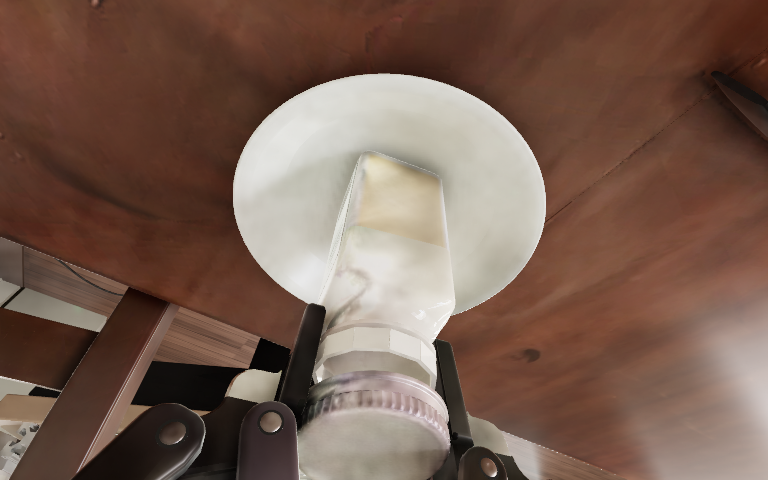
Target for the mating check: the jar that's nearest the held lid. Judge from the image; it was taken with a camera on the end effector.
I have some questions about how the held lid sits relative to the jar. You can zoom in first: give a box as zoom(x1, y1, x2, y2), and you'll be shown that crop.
zoom(230, 240, 470, 480)
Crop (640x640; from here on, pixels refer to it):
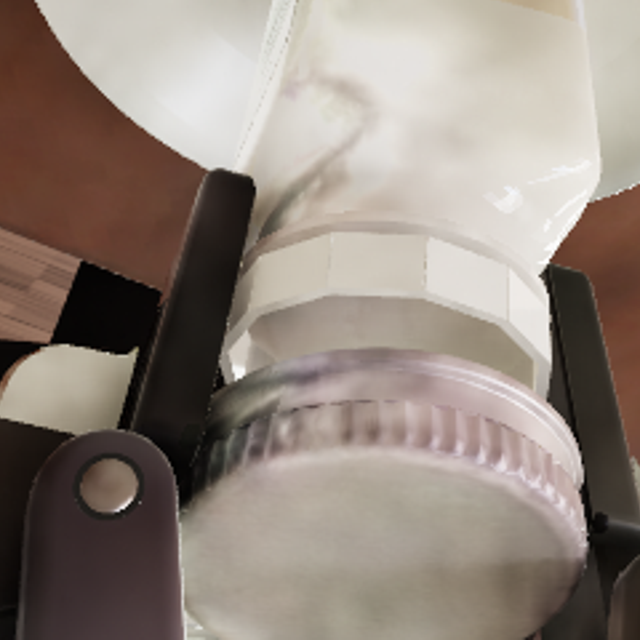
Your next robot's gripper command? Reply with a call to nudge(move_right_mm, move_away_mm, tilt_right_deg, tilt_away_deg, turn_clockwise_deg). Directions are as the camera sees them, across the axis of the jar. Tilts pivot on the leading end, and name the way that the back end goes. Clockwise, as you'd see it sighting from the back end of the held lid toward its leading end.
nudge(0.0, -2.3, -4, 9, 0)
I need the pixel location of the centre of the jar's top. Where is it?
[383, 379]
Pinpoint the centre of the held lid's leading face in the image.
[375, 478]
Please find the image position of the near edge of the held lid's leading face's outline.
[384, 343]
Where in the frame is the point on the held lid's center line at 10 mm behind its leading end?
[374, 575]
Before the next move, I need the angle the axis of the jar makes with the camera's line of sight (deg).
63.2°
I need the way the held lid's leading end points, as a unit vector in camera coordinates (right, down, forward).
[-0.02, -0.53, 0.85]
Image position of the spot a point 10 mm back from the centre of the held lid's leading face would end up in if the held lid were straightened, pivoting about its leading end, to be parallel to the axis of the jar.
[366, 582]
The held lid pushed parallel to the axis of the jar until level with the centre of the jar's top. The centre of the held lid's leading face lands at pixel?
[383, 388]
